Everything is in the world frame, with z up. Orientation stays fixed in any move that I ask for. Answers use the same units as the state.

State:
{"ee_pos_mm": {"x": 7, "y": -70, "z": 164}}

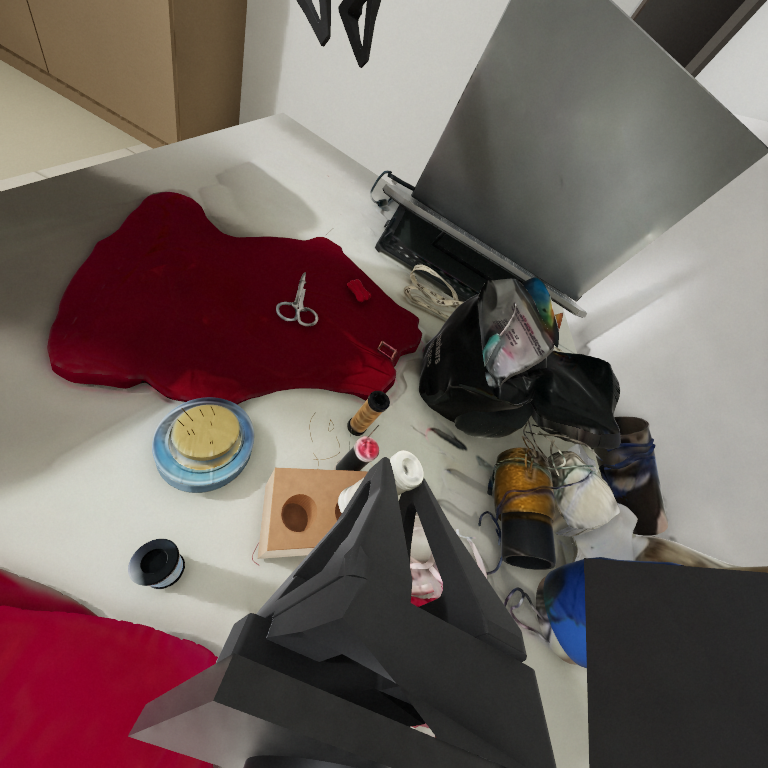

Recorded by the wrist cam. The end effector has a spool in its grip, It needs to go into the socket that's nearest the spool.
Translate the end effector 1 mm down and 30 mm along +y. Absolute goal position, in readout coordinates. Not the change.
{"x": 7, "y": -40, "z": 163}
